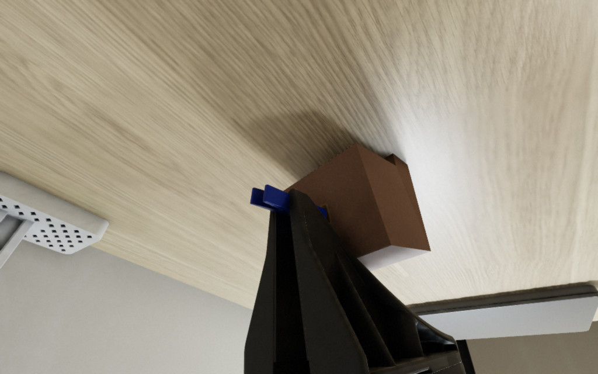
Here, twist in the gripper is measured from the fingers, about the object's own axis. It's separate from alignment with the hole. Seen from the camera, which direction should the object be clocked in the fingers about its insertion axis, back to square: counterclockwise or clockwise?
counterclockwise
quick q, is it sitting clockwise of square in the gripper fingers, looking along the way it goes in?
yes
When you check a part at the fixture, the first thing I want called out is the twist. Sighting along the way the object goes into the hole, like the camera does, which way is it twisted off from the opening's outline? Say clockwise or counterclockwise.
clockwise
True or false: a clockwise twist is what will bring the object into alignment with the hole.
False
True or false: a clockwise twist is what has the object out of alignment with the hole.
True
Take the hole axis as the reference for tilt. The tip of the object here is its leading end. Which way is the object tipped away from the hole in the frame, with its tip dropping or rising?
dropping
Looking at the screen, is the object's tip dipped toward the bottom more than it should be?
Yes
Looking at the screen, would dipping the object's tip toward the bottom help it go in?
No
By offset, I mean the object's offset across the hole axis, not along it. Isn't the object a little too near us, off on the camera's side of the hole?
Yes
